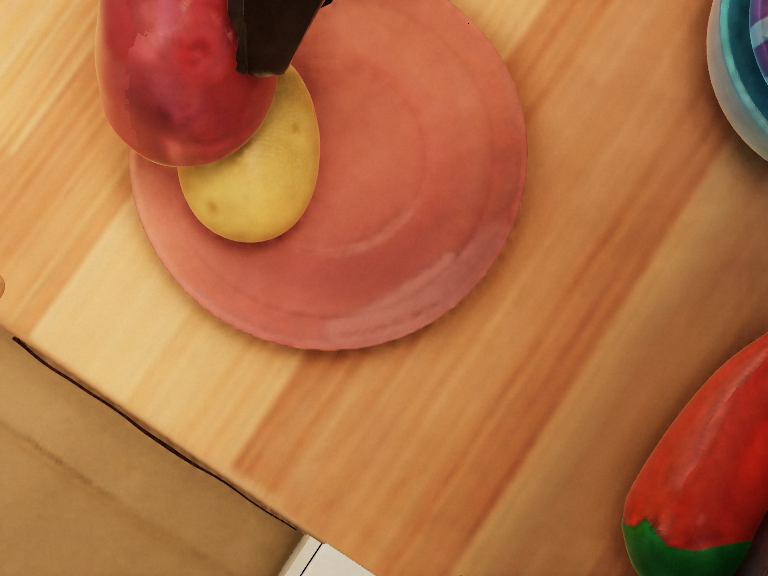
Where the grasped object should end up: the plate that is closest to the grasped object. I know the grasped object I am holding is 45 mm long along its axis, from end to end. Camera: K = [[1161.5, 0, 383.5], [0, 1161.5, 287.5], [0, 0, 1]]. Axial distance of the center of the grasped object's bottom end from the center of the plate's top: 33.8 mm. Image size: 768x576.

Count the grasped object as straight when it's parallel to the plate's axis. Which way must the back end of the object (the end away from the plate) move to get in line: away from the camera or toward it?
Toward it

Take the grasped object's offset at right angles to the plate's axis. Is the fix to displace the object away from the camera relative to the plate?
No

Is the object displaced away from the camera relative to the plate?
Yes

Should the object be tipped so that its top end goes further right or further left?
left

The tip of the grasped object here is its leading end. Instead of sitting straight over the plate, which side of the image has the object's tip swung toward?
Left

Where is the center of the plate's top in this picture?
[329, 152]

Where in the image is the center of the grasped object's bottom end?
[193, 85]

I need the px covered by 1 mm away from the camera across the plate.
4.0

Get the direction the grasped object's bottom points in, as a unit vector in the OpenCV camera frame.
[-0.09, 0.32, 0.94]

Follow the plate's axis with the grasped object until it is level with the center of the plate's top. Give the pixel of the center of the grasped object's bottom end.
[210, 129]
